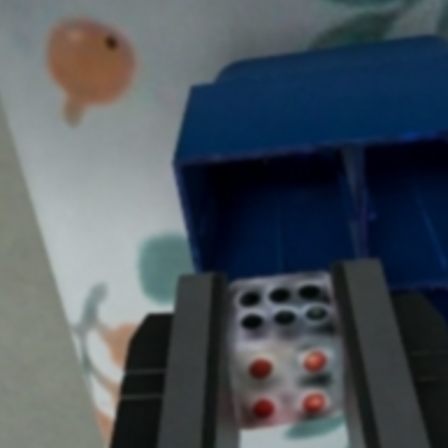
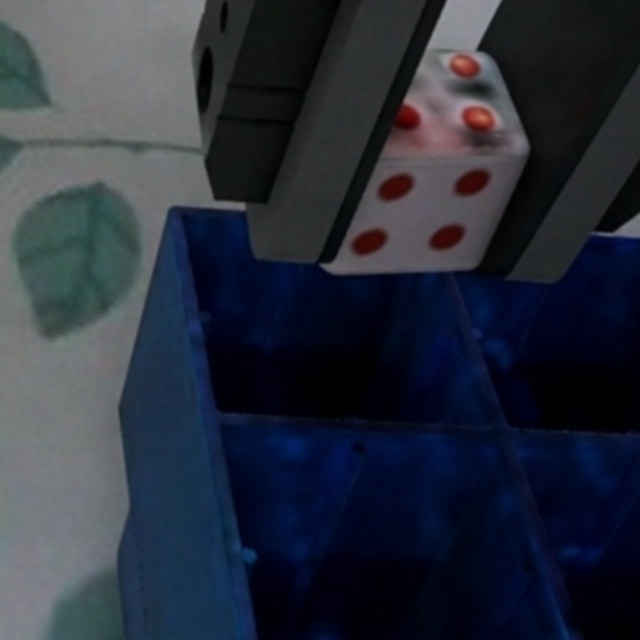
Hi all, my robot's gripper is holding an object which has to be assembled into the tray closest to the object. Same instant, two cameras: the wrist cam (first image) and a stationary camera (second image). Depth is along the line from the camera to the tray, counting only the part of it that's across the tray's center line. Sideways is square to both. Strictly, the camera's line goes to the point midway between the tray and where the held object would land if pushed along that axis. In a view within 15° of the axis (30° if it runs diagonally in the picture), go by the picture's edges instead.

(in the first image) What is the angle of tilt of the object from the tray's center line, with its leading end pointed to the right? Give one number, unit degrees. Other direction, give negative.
0

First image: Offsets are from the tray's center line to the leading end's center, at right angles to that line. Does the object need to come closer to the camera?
Yes.

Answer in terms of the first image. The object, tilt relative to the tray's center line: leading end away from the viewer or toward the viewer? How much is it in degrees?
0°

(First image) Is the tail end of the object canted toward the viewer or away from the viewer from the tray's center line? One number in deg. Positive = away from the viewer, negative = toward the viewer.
0

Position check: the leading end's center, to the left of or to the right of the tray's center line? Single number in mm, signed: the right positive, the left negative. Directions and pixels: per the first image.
0

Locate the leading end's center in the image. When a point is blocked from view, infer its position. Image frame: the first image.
x=282, y=314

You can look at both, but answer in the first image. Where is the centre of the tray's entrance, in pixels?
x=276, y=230

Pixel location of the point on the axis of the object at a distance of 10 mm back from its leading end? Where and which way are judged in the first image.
x=284, y=358

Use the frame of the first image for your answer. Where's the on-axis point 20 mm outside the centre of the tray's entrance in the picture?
x=279, y=300

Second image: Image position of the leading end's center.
x=384, y=223

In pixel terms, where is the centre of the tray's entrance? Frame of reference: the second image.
x=330, y=314

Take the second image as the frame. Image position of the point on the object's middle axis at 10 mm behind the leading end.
x=413, y=147

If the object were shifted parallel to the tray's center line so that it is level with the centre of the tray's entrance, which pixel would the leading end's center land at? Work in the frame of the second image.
x=338, y=345

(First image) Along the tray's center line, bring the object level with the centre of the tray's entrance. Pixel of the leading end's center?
x=279, y=251
